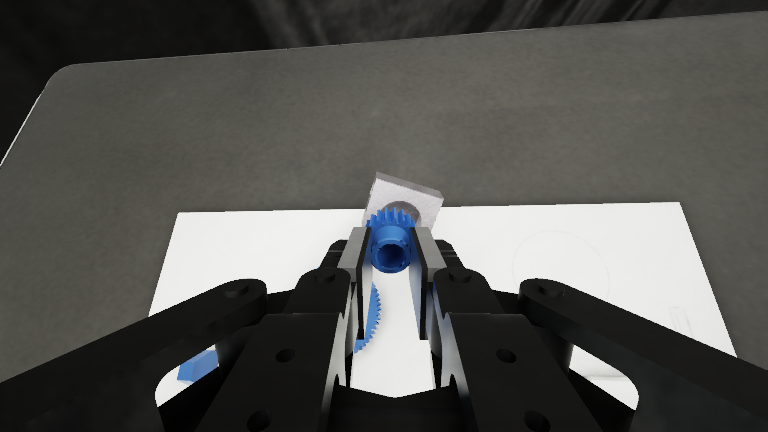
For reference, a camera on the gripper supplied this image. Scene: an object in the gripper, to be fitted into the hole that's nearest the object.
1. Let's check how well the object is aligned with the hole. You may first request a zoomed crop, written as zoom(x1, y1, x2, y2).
zoom(300, 150, 450, 300)
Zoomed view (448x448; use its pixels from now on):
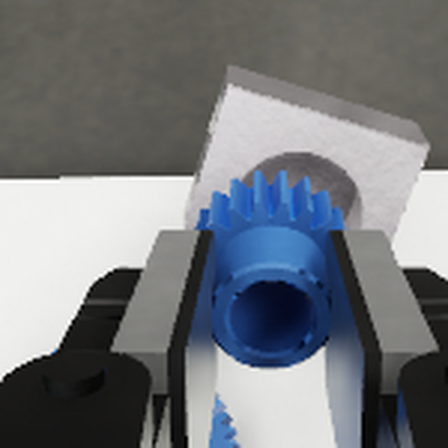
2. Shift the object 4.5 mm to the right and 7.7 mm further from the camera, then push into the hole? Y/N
No. Tilt the object's back end 4 degrees nearer to the camera, pivoting on its leading end. Then make that move, and push it straight in.
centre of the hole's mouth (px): [296, 215]
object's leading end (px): [270, 241]
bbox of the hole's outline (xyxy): [230, 152, 362, 274]
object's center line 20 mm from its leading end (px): [272, 318]
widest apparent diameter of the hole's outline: 133 px
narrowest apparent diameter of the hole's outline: 122 px
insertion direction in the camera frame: [0.00, -0.36, 0.93]
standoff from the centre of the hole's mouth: 28.1 mm
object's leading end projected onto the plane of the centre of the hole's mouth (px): [267, 176]
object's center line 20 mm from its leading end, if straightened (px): [273, 307]
